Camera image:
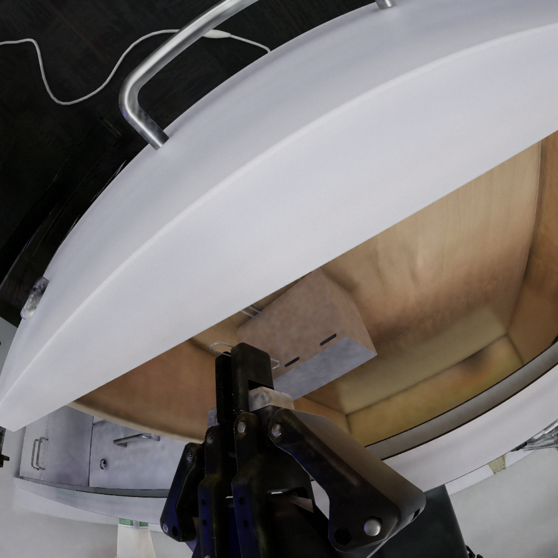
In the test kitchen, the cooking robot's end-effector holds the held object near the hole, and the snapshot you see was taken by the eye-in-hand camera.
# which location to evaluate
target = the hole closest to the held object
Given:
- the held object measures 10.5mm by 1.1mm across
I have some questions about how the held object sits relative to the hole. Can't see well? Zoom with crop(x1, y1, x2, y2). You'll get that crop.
crop(240, 340, 340, 440)
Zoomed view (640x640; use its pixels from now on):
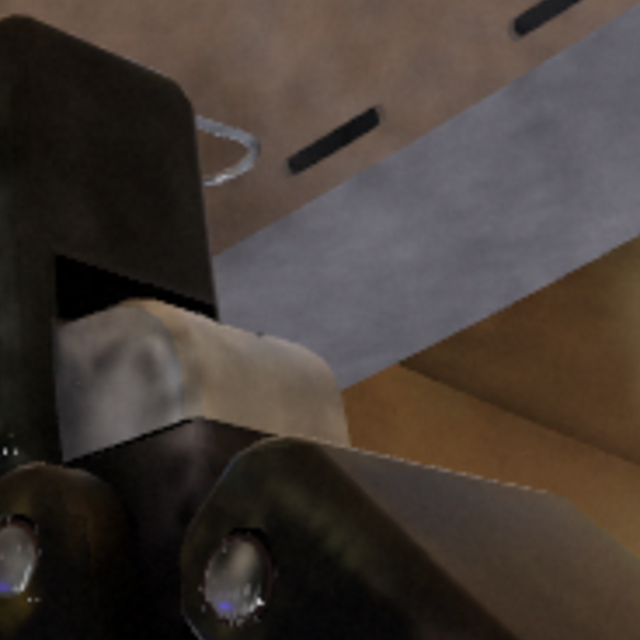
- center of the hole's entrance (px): (333, 142)
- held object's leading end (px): (243, 170)
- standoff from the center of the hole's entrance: 0.99 cm
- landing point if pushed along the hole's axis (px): (312, 194)
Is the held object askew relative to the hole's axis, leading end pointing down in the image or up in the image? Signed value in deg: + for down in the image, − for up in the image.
-2.1
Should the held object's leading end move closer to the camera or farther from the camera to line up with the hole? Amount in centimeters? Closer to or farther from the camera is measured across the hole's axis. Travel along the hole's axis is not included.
closer, 0.02 cm
